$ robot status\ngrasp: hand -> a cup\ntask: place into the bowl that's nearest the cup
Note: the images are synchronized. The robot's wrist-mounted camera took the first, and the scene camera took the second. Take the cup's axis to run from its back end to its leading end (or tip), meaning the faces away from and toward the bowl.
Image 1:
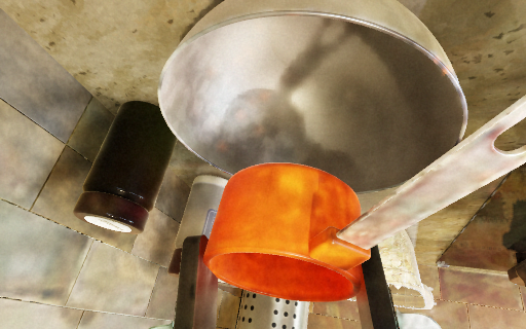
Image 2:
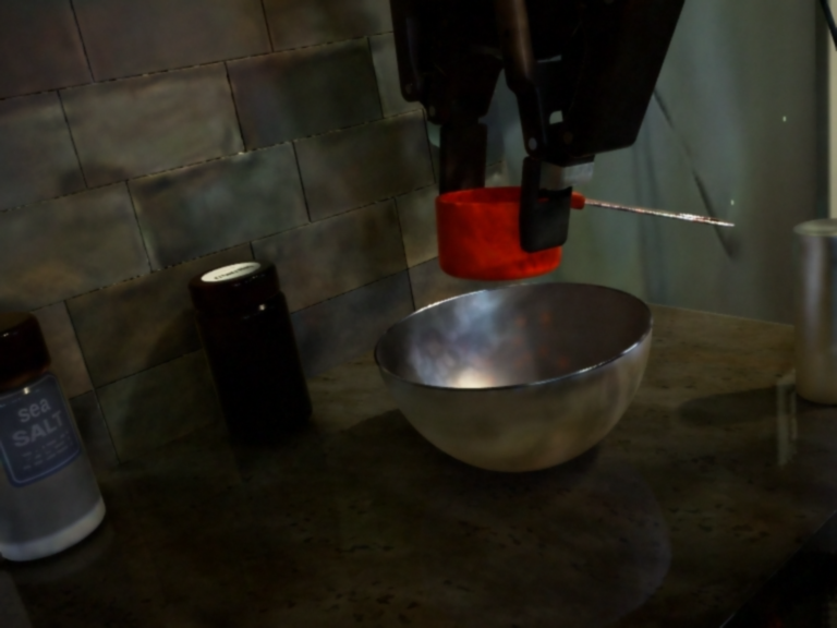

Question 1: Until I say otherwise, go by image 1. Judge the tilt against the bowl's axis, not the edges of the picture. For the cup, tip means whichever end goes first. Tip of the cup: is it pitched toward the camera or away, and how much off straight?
Away, 7°

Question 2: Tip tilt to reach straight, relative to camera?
7° toward the camera.

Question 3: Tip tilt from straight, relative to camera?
7° away from the camera.
